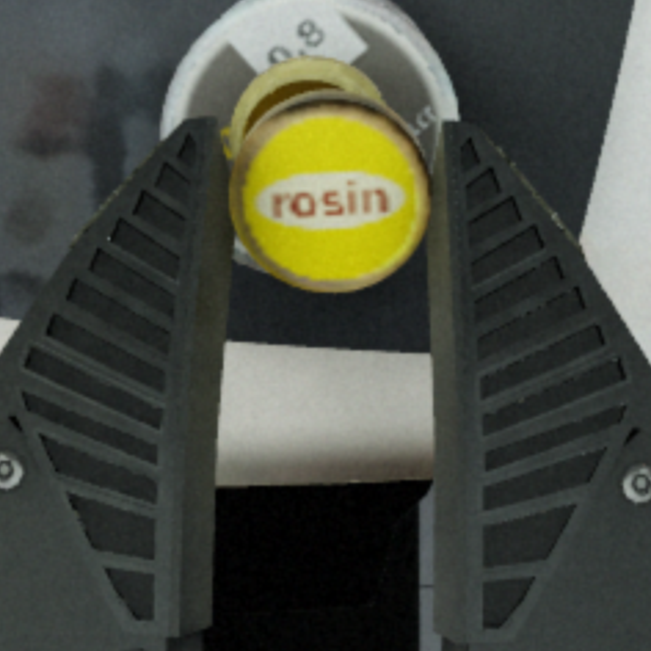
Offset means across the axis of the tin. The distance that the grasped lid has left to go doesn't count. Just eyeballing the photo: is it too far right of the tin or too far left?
It's too far right.
